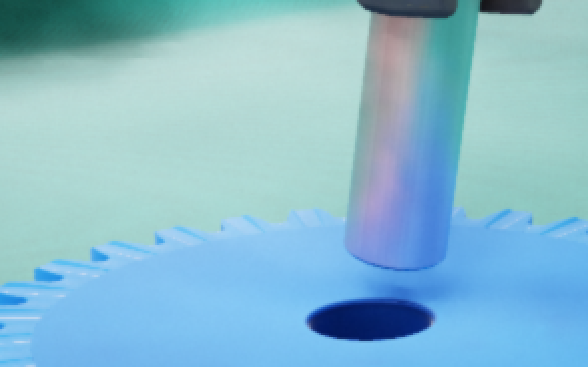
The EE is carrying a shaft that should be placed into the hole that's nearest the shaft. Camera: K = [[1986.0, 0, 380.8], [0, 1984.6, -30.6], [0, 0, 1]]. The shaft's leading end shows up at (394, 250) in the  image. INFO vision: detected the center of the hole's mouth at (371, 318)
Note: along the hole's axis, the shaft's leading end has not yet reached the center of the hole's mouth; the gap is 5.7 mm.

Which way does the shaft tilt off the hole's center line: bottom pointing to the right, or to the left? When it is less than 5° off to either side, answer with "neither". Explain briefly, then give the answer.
Bottom at (394, 250)
20 mm back along its center line: (414, 89)
If it were straight, that would be at (390, 83)
The difference has a component of 24.2 px to the right
At about 8.68 px/mm, that's 24.2 / 8.68 = 2.8 mm
Its top leans asin(2.8 / 20) = 8° that way, so its bottom points to the left
So: Left

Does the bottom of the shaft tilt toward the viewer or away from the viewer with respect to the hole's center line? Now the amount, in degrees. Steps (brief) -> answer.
If it were straight, the shaft would be seen about 73° from end-on
It's seen about 67° from end-on
Its top leans 73 - 67 = 6° toward the viewer, so its bottom points away from the viewer
So: Away, 6°

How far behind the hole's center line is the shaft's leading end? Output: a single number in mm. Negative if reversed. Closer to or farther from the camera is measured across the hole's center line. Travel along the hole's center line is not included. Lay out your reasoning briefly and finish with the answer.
Bottom at (394, 250), hole at (371, 318)
Gap along the axis ≈ 5.7 mm
Pushed straight in, it lands at (395, 296)
Its miss has a component of 21.0 px away from the viewer
Scale that way ≈ 2.79 px/mm
Offset = 21.0 / 2.79 = 7.5 mm
So: +7.5

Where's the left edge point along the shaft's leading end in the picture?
(343, 244)

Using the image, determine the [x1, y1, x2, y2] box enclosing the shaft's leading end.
[343, 229, 445, 272]

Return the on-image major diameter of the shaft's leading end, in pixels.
103 px

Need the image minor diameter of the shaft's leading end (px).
41 px

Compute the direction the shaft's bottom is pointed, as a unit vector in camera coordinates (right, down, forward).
[-0.12, 0.96, 0.26]

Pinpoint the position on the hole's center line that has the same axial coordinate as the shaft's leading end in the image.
(369, 270)
